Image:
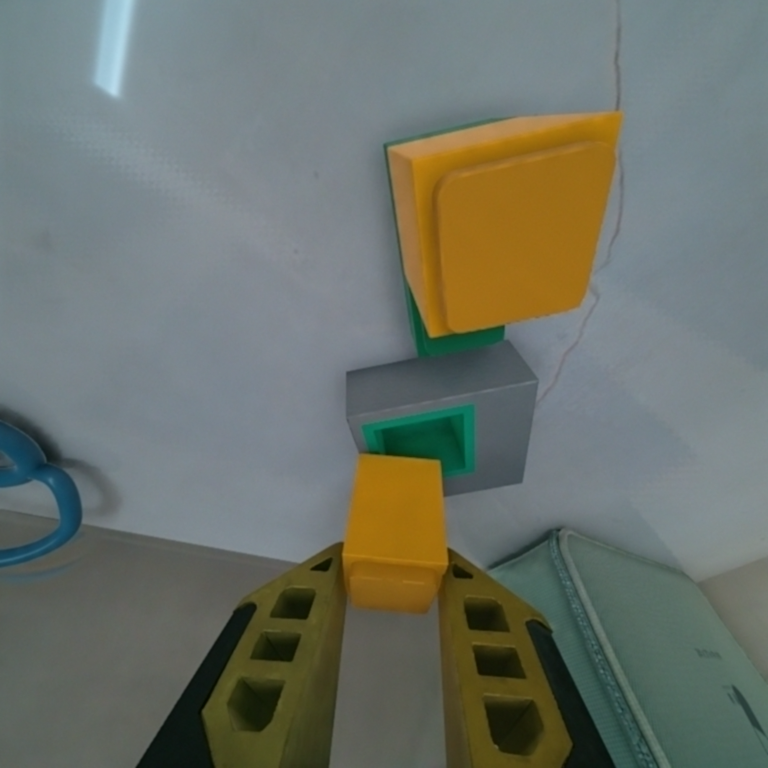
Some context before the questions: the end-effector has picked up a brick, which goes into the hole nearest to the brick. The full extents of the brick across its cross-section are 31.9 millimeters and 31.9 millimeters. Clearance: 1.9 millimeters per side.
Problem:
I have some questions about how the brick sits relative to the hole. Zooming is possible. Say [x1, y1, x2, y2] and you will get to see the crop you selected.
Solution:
[220, 310, 540, 630]
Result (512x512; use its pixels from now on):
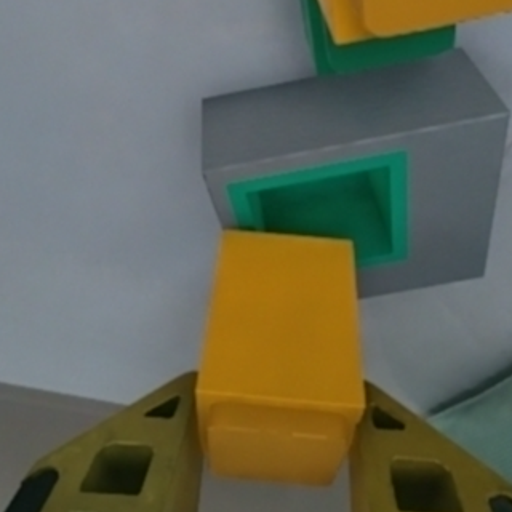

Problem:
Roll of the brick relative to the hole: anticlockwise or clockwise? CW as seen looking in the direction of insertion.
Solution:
Clockwise

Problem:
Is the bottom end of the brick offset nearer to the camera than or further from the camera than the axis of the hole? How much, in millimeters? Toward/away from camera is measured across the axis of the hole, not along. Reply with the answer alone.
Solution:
Further, 8 mm

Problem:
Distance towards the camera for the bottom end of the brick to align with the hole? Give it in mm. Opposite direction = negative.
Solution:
8

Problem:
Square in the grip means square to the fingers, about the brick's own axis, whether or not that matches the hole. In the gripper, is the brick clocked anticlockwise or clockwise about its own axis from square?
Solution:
Clockwise

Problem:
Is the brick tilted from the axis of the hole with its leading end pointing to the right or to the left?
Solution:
Right

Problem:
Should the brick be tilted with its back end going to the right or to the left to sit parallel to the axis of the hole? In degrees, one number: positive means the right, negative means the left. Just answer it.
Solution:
9

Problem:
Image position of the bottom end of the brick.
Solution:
(282, 273)

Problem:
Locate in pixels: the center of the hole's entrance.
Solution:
(324, 225)

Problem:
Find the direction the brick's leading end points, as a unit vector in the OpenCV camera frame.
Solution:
[0.07, -0.62, 0.78]

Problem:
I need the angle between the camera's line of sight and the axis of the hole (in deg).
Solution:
52 degrees

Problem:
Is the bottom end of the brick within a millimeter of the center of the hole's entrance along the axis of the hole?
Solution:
No

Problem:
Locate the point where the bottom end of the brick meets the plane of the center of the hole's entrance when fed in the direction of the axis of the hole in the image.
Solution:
(279, 252)

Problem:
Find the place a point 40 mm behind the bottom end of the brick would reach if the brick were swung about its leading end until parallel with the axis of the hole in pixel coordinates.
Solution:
(305, 441)
